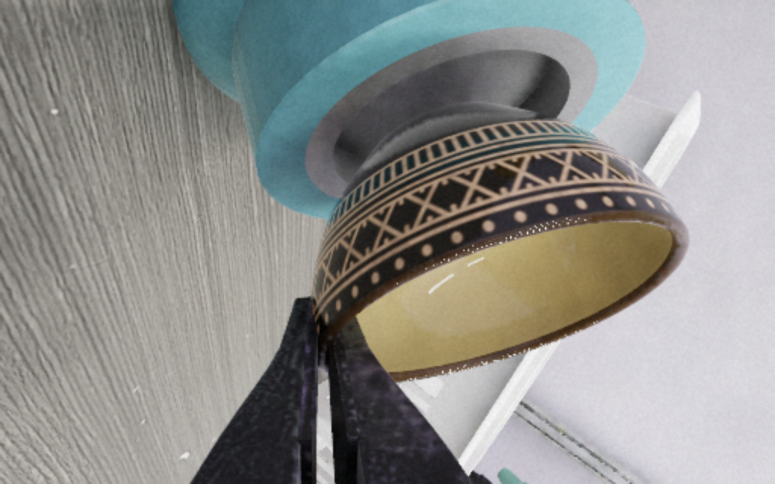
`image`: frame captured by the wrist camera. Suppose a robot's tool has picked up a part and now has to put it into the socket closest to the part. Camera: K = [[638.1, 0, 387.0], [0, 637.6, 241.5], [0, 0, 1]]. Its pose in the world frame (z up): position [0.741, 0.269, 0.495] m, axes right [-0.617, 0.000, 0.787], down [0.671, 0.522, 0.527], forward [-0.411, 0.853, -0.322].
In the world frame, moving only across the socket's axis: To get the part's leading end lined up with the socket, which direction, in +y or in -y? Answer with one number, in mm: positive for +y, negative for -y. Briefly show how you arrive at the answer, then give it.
Move right ≈ 5.5 mm, along [-0.75, -0.30, 0.60]
Move away from the camera ≈ -0.9 mm, along [-0.34, 0.94, 0.04]
y: 5.5 × -0.3 + -0.9 × 0.94 = -2.5 mm
So: -2.5

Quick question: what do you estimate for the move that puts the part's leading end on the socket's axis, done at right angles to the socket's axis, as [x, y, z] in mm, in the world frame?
[-3.8, -2.5, 3.2]

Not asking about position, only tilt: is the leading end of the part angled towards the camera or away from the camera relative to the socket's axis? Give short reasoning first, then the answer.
If it were straight, the part would be seen about 64° from end-on
It's seen about 58° from end-on
Its rear end leans 64 - 58 = 6° towards the camera, so its leading end points away from the camera
So: Away

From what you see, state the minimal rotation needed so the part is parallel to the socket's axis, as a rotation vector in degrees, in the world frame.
[-5, -1, 4]

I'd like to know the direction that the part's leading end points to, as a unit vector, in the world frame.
[-0.60, -0.08, -0.80]

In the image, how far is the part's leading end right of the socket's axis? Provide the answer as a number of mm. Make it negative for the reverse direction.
-5.5

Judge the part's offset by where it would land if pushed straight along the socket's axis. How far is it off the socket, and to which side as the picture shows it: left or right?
5.5 mm to the left

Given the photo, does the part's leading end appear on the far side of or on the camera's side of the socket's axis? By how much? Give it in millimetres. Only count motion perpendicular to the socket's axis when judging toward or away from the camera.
0.9 mm to the far side
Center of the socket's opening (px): (451, 132)
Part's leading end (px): (442, 153)
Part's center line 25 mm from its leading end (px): (465, 216)
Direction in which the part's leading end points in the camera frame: [-0.26, -0.86, 0.44]
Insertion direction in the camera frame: [-0.28, -0.90, 0.34]
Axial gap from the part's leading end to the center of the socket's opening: 5.9 mm
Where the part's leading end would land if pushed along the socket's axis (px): (437, 139)
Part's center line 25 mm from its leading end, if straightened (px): (465, 219)
